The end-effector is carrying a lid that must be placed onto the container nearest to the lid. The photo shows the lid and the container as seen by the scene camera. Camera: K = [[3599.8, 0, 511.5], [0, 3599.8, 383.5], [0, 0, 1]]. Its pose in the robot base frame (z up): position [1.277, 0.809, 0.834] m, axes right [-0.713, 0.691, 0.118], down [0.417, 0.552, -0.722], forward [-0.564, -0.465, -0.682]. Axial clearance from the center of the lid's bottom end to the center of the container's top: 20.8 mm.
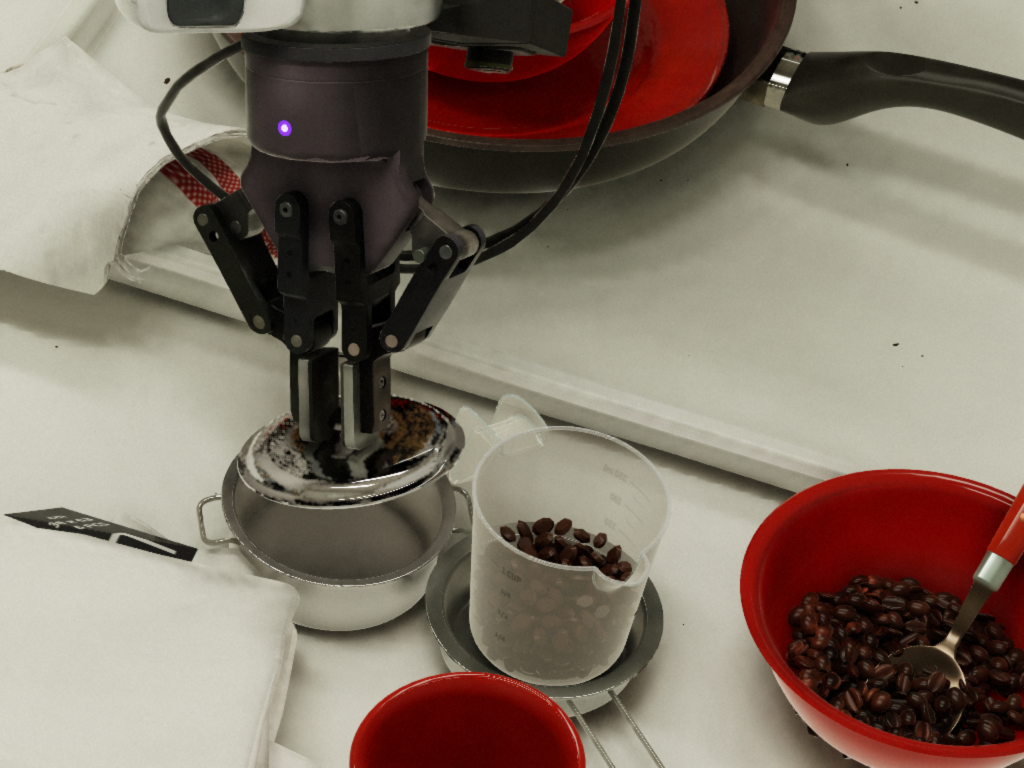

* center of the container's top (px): (339,500)
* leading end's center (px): (351,452)
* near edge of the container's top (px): (328,586)
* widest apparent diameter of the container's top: 236 px
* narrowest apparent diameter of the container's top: 167 px
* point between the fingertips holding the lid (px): (339,438)
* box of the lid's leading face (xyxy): [238, 398, 465, 509]
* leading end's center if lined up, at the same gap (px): (343,466)
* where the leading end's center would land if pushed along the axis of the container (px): (347,487)
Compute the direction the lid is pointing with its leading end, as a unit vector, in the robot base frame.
[0.04, 0.35, -0.94]
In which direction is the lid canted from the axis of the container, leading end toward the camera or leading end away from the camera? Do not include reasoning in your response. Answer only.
toward
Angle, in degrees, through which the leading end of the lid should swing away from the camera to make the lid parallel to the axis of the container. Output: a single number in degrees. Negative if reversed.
16
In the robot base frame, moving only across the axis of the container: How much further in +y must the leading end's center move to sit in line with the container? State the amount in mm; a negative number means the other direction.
4.0
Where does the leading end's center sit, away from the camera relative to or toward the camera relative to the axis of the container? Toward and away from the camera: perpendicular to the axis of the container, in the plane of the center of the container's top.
away
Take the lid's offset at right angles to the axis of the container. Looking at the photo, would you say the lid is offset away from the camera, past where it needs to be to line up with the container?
Yes
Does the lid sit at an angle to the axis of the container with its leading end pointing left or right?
right
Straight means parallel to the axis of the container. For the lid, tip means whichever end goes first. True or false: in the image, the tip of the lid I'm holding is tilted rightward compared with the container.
True
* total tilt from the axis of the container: 20°
